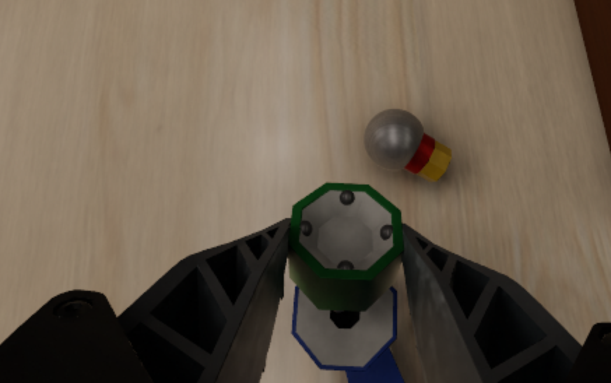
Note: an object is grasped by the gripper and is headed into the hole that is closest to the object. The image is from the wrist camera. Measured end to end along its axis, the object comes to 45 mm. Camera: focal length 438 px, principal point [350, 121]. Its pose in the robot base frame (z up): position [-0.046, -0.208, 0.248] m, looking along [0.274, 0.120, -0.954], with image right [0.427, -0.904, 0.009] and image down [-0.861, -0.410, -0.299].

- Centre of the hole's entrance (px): [345, 312]
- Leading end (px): [338, 304]
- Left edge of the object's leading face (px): [328, 304]
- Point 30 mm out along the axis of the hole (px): [344, 324]
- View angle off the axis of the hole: 6 degrees
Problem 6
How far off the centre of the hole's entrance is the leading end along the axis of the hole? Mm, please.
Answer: Unclear when looking along the axis: roughly 0 to 8 mm. A side view would settle it.
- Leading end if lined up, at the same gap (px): [345, 314]
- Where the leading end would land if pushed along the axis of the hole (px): [338, 302]
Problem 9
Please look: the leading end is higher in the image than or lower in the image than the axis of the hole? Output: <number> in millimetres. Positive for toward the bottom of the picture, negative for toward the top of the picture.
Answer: -3.1
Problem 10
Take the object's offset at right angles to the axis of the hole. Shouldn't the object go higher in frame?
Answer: No
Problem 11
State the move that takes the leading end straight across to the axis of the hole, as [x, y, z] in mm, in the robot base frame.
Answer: [-1.8, -3.4, 0.0]
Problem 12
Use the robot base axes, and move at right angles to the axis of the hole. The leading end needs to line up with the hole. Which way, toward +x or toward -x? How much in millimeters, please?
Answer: 1.8 mm -x
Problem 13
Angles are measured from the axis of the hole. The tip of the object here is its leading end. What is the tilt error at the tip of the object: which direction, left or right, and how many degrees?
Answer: Left, 3°
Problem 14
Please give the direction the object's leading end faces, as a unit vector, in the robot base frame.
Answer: [-0.48, -0.16, -0.86]
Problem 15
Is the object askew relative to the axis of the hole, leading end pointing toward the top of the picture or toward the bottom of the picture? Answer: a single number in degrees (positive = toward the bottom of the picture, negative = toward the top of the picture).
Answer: 30
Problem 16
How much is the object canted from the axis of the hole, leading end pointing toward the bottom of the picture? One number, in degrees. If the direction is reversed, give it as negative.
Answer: 30
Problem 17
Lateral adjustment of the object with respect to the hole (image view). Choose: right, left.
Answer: Right
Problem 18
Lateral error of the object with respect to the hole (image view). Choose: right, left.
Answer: Left
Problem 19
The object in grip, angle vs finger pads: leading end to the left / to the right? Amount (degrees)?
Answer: 0 degrees
